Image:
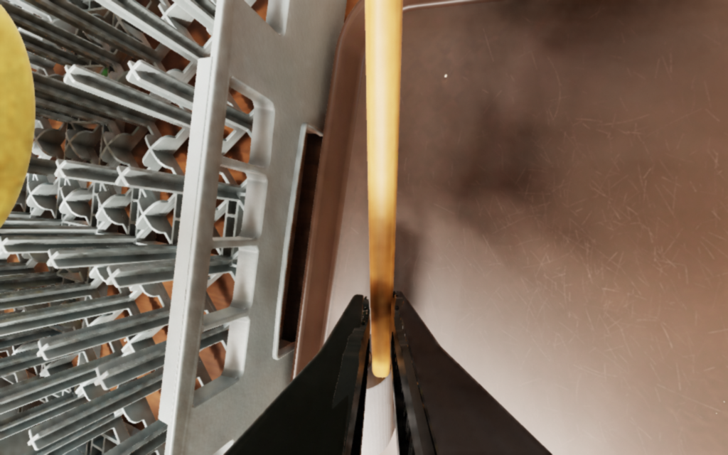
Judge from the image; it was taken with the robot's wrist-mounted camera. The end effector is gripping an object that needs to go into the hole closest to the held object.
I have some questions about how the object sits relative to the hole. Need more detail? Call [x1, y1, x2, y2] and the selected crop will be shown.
[330, 290, 450, 410]
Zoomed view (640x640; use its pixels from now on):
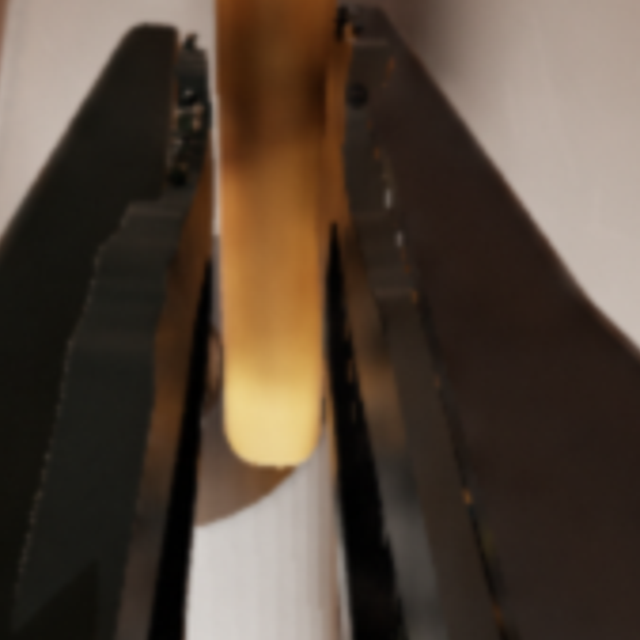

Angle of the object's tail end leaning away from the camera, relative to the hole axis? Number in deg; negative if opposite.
-1.1

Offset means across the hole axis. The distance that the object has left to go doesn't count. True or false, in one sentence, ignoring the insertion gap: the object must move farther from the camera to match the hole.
True, it must move farther from the camera.

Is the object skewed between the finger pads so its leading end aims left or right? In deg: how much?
1.1 deg right

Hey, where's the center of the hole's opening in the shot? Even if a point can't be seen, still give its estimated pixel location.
(158, 366)

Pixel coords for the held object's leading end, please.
(273, 429)

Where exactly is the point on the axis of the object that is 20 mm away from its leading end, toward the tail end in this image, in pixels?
(274, 246)

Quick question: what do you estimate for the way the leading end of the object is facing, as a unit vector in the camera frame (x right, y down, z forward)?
[0.02, 0.86, 0.51]

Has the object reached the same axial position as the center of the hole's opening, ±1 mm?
yes

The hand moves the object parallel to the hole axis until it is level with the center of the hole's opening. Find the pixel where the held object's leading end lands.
(273, 430)

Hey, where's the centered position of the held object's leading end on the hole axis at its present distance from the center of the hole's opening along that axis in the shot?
(158, 365)
